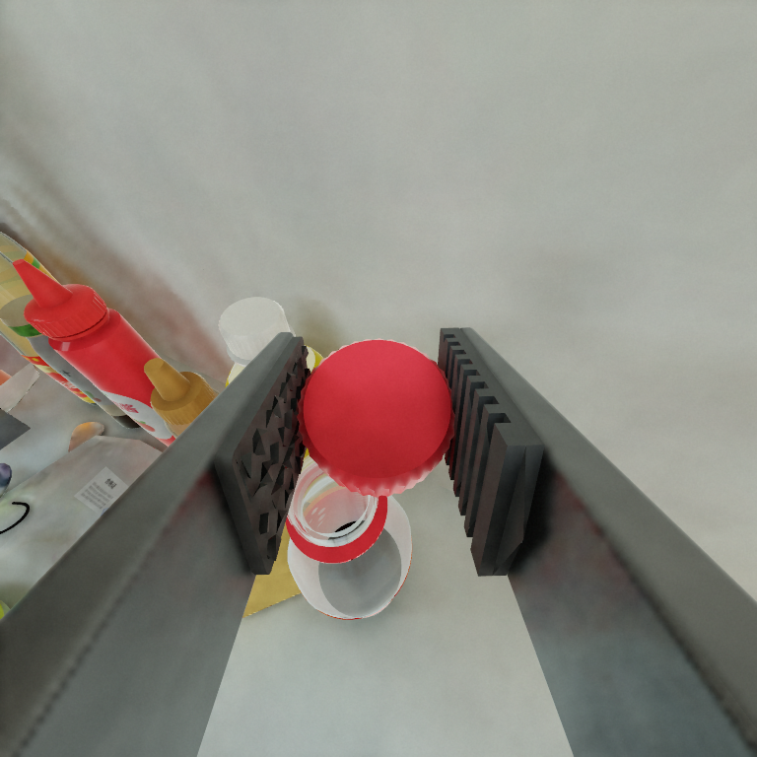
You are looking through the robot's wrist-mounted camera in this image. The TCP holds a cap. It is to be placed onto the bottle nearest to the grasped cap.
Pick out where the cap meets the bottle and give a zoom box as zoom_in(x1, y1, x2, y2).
zoom_in(280, 350, 550, 620)
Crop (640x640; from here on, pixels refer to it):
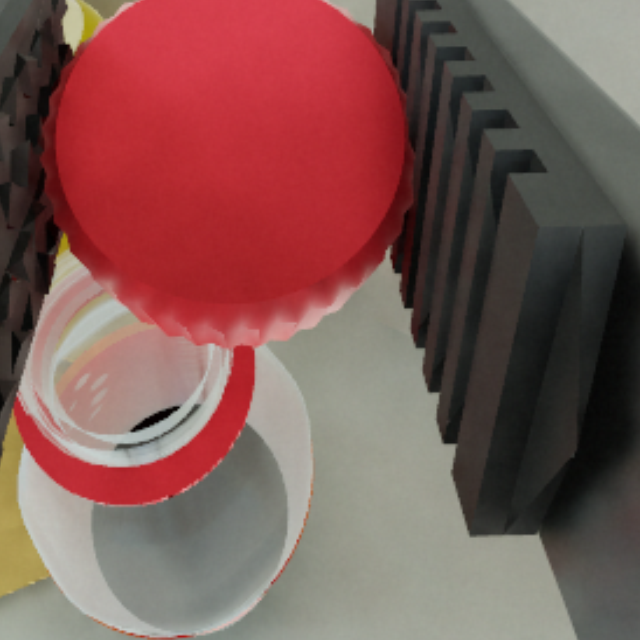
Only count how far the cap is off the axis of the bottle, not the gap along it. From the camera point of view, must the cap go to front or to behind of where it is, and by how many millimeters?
To front, 3.9 mm
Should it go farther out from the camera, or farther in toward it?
Farther in toward the camera, 3.9 mm.
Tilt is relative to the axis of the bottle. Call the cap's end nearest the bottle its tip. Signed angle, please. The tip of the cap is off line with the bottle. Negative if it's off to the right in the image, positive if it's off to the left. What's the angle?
-3°
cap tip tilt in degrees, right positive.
3
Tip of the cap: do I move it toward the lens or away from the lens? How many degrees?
Toward the lens, 11°
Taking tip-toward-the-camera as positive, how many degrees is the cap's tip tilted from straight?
-11 degrees
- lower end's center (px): (232, 184)
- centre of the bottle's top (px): (121, 330)
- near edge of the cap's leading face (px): (270, 346)
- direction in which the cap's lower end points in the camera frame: [0.01, 0.44, 0.90]
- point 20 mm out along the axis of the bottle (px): (94, 262)
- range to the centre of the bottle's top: 9.2 cm
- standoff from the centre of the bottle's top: 22.8 mm
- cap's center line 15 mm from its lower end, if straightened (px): (231, 96)
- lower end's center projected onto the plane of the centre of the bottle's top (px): (233, 273)
